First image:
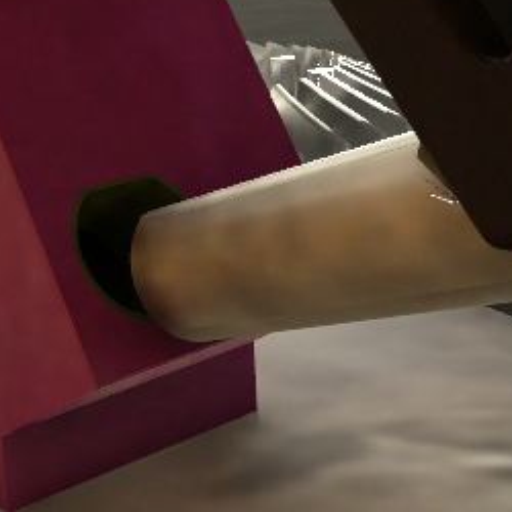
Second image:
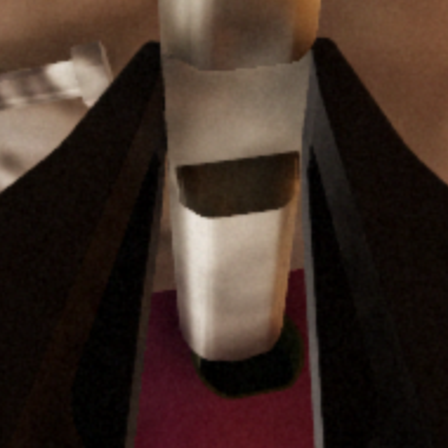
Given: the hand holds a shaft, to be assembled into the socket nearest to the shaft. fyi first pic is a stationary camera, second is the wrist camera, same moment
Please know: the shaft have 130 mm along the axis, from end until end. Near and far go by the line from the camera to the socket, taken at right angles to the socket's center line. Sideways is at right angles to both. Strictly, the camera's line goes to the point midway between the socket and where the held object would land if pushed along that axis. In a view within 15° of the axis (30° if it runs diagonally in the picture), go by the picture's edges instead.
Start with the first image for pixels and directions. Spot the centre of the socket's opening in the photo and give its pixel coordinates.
[143, 242]
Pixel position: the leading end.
[187, 266]
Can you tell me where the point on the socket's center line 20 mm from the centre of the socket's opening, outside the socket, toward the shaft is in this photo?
[228, 186]
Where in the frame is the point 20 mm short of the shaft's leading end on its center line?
[285, 244]
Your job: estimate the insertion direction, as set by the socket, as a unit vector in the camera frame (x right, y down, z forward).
[-0.48, 0.41, 0.78]
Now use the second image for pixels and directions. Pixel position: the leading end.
[230, 323]
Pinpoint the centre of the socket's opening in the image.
[248, 351]
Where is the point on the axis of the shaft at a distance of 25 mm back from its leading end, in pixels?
[231, 258]
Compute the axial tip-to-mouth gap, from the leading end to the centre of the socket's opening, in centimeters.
0.35
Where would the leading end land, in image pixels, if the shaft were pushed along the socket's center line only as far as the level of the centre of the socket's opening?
[230, 328]
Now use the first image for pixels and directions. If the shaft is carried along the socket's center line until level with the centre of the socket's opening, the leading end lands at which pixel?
[172, 275]
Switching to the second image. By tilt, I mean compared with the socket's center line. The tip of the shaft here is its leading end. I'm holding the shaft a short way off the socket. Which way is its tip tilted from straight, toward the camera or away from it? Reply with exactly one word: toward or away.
toward
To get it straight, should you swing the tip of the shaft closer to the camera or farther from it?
farther
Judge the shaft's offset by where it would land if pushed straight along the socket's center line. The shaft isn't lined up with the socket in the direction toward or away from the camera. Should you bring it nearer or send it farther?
Nearer
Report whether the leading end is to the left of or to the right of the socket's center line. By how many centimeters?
0.38 cm left
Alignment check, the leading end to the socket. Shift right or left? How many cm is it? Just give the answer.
0.38 cm right
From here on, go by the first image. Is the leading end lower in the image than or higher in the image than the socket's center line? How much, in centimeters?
0.59 cm lower
